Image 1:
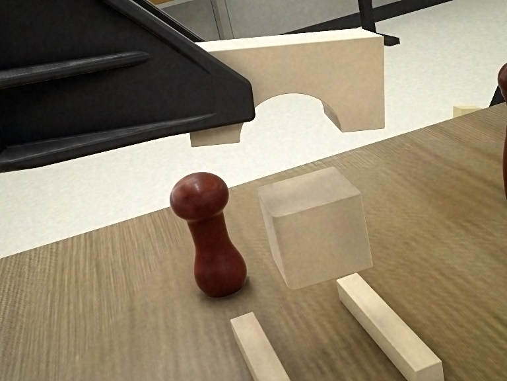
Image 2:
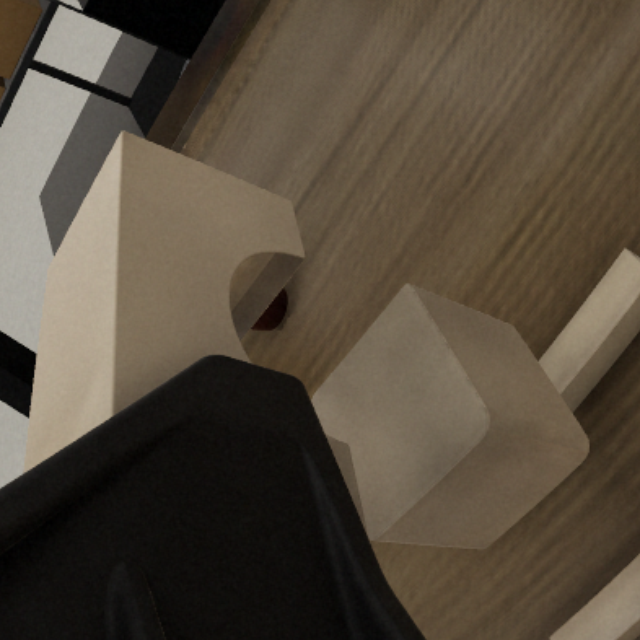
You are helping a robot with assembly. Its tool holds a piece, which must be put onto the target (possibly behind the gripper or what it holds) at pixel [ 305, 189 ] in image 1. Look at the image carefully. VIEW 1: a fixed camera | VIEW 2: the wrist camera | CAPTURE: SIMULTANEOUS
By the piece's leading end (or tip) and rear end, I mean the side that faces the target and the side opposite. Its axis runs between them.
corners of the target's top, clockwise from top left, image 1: (255, 187), (335, 164), (361, 192), (272, 218)
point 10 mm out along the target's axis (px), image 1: (300, 163)
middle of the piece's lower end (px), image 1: (283, 127)
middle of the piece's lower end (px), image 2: (267, 412)
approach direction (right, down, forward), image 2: [0.84, 0.26, 0.47]
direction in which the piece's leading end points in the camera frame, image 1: [0.08, 0.94, 0.33]
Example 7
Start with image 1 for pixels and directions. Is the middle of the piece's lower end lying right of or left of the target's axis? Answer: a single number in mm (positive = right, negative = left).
-3
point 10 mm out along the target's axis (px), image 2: (343, 398)
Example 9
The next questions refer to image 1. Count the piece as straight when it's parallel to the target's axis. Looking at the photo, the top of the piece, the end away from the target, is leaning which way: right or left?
right
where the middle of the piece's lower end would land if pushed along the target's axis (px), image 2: (383, 437)
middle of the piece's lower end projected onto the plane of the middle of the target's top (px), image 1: (296, 188)
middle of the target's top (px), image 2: (390, 410)
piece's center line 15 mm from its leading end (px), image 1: (280, 83)
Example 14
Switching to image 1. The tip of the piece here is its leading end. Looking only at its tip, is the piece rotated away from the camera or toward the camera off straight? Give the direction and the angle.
Toward the camera, 4.3°
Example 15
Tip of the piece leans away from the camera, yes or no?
No
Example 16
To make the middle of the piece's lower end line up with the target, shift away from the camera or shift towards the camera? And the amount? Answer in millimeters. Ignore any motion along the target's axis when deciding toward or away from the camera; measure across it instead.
3 mm towards
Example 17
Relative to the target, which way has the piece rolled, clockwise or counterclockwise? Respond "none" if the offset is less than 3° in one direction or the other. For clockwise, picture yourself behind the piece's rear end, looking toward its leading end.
clockwise
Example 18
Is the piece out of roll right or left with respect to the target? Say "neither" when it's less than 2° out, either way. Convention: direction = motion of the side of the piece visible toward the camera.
left
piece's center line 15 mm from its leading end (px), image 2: (168, 381)
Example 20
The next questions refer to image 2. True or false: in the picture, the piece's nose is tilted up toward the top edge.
False
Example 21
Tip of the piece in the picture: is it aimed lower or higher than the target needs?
lower
